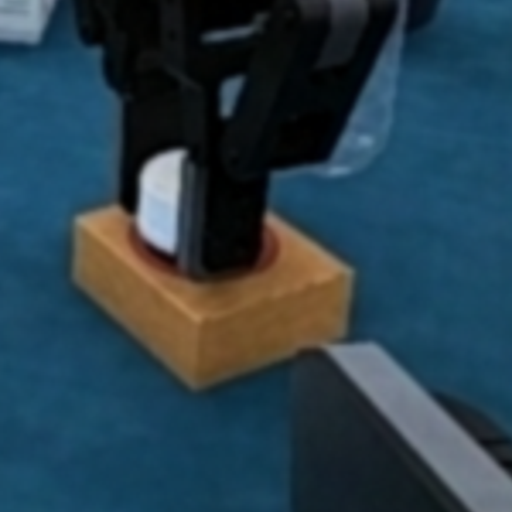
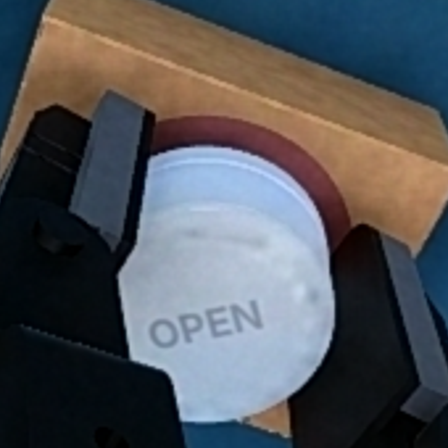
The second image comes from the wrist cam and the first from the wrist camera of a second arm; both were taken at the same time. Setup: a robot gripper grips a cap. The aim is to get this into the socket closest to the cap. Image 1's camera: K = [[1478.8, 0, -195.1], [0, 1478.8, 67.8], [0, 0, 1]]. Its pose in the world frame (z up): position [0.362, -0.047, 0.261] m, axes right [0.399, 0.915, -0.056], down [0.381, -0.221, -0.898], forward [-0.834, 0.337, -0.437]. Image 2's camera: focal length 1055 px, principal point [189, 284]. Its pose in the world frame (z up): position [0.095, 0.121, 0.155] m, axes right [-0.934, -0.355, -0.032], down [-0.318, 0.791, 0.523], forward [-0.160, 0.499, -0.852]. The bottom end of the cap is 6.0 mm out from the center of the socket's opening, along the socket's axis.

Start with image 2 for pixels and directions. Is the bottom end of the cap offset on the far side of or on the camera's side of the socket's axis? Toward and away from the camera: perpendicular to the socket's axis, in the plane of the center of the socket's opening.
camera's side

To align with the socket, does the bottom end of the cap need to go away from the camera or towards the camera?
away

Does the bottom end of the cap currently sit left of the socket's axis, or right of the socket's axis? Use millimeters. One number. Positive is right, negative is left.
0.2

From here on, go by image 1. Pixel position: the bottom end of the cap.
[197, 226]

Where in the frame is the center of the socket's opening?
[202, 240]

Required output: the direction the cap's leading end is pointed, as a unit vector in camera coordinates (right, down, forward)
[0.07, 0.90, 0.43]

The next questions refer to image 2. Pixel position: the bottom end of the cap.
[205, 257]

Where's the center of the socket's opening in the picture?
[203, 254]

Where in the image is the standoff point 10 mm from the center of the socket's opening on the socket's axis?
[202, 291]

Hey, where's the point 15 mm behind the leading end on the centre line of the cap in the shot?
[204, 316]

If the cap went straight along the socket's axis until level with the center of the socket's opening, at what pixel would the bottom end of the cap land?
[206, 235]

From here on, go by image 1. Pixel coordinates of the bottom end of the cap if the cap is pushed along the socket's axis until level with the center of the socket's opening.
[196, 244]

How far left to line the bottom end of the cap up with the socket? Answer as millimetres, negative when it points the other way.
-1.8
